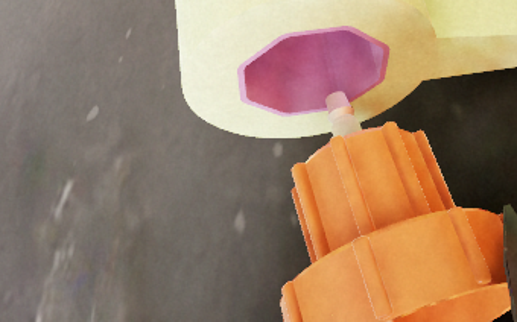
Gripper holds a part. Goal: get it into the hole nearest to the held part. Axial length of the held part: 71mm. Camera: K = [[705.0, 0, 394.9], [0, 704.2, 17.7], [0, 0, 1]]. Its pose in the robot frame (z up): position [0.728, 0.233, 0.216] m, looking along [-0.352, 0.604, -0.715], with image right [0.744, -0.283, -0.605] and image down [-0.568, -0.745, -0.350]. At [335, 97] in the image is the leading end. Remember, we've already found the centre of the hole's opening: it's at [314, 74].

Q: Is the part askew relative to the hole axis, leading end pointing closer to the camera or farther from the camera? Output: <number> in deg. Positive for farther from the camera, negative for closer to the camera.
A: -1.9
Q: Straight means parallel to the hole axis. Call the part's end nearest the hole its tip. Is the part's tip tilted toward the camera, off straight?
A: Yes.
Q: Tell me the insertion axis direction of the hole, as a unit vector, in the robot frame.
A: [0.06, 1.00, 0.00]
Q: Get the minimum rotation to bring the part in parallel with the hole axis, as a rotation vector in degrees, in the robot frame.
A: [-5, 0, -4]
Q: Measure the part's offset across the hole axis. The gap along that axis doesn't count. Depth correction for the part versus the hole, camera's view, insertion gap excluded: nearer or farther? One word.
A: nearer
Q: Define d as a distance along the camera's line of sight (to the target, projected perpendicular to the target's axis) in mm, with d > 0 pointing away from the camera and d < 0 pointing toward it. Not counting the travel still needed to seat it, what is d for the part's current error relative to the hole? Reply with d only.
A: 7
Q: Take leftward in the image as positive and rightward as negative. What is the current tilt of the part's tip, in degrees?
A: 6.0°
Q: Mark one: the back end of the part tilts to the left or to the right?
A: right
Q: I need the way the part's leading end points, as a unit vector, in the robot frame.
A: [0.00, 1.00, 0.09]
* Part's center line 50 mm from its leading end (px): [390, 254]
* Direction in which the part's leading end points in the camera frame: [-0.34, -0.77, 0.54]
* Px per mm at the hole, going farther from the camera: 1.8
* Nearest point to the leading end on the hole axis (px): [317, 88]
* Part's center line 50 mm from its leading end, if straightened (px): [371, 258]
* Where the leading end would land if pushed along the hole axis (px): [332, 84]
